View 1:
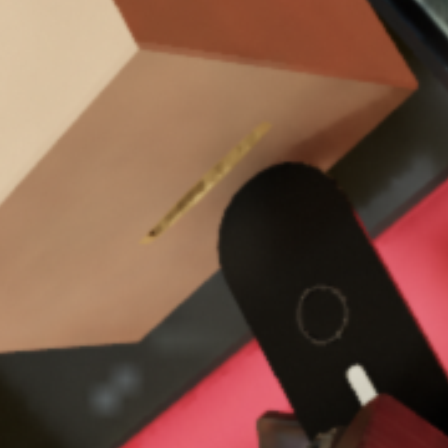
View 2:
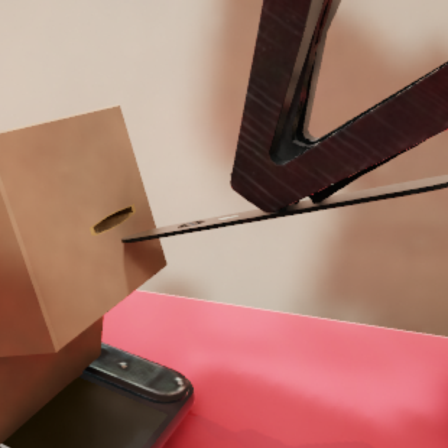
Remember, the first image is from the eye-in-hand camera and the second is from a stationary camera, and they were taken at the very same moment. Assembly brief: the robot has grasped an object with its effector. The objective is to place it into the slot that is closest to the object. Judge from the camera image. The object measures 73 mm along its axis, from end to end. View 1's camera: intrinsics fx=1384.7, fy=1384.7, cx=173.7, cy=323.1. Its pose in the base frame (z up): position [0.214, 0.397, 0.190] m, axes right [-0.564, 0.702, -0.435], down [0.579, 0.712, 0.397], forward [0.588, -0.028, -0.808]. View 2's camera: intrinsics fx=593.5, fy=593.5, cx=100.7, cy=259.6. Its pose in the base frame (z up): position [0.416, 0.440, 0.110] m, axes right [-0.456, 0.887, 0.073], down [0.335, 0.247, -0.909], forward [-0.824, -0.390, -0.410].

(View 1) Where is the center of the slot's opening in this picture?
[204, 186]

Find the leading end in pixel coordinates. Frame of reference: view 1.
[252, 179]

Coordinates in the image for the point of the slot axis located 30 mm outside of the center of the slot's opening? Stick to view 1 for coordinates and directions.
[330, 423]

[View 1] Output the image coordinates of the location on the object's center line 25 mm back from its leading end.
[357, 372]

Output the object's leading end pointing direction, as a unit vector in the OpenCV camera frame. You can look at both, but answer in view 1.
[-0.43, -0.85, 0.32]

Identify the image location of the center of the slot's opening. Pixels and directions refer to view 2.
[114, 219]

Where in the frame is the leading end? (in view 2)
[127, 238]

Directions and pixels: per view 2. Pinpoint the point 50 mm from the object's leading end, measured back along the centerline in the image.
[337, 200]

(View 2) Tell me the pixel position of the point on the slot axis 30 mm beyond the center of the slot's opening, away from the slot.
[229, 194]

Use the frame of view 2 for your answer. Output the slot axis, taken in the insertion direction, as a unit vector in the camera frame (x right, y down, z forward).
[-0.81, 0.15, 0.57]

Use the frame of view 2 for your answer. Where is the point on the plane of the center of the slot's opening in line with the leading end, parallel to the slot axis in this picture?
[125, 238]

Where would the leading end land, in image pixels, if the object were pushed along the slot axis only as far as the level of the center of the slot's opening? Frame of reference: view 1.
[249, 175]

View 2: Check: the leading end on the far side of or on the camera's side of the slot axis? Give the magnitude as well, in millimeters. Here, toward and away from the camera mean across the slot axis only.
Far side, 3.2 mm

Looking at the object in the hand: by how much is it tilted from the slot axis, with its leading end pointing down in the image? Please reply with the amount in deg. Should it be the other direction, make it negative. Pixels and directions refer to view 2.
-1.0

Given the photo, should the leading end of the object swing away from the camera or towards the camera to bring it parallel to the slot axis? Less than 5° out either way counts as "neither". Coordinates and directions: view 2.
neither
